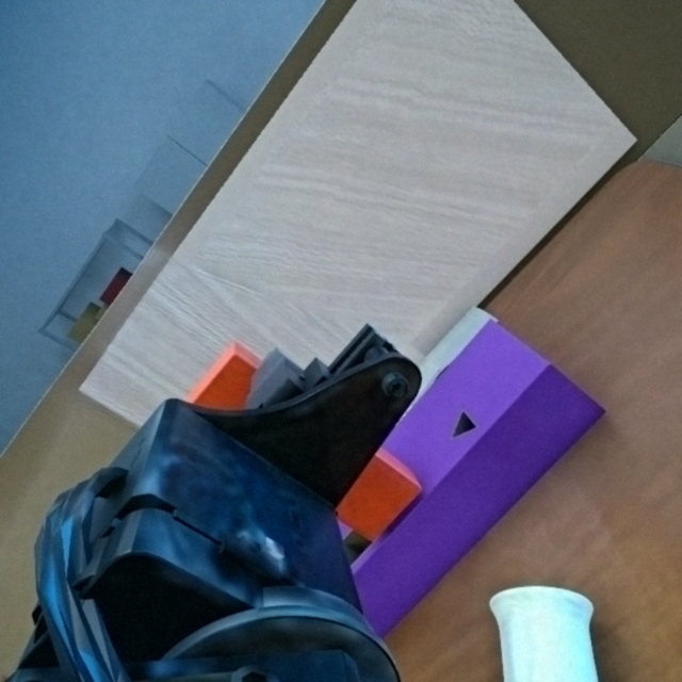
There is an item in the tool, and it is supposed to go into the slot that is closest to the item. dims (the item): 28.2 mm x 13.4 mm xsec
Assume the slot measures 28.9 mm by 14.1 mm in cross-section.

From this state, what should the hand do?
Tilt the item's back end 5 degrees down in the image, pivoting on its leading end. Twist it 3 degrees clockwise, as seen from its back end. Move the item 14 mm down in the image and 14 mm farther from the camera. Then push it straight in.

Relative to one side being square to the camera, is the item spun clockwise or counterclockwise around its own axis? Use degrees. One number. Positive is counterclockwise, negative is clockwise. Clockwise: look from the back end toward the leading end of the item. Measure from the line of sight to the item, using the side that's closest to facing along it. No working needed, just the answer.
-20
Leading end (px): [392, 505]
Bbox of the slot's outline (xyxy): [340, 495, 393, 569]
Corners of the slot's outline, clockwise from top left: [383, 495], [393, 519], [347, 569], [340, 543]
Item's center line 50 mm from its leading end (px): [294, 437]
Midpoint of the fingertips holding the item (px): [256, 410]
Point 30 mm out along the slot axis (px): [308, 502]
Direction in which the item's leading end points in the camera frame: [0.73, 0.59, 0.35]
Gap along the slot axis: 4 mm
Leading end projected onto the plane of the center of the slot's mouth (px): [400, 509]
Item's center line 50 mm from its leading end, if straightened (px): [289, 448]
